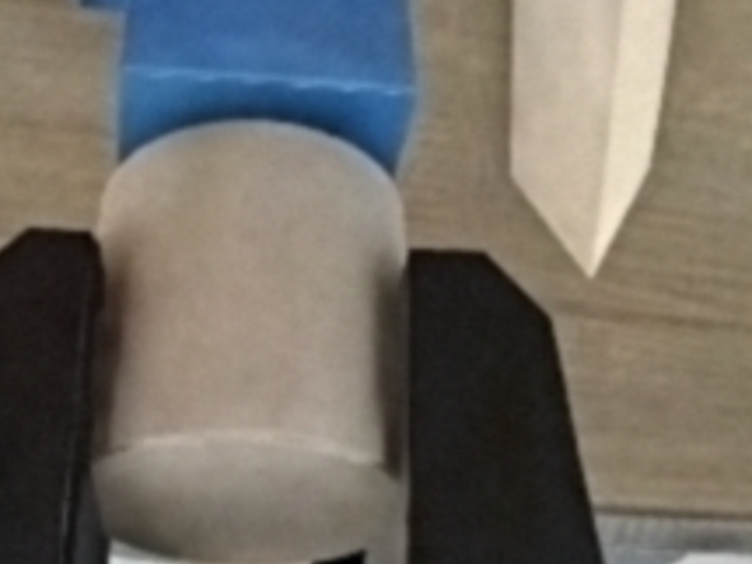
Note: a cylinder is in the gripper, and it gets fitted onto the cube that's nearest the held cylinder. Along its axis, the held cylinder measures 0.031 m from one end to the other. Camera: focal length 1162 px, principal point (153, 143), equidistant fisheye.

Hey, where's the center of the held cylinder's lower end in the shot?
(252, 214)
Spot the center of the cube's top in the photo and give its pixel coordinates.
(255, 176)
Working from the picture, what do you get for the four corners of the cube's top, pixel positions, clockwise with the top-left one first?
(114, 67), (424, 91), (368, 264), (115, 246)
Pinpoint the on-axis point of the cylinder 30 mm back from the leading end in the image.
(239, 505)
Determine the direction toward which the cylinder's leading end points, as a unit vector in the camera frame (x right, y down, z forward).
[0.08, -0.77, 0.64]
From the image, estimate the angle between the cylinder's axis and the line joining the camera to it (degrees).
53 degrees
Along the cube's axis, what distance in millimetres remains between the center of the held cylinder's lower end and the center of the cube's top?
3 mm
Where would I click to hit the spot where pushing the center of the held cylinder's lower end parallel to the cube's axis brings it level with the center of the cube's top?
(252, 188)
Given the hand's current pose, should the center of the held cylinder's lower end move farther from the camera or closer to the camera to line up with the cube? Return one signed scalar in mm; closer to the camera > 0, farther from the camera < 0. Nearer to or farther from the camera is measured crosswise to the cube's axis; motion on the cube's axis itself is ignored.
2
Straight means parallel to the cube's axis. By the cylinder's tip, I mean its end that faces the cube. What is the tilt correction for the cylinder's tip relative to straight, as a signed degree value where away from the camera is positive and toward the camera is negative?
-2°
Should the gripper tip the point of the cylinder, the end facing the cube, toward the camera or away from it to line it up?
Toward the camera
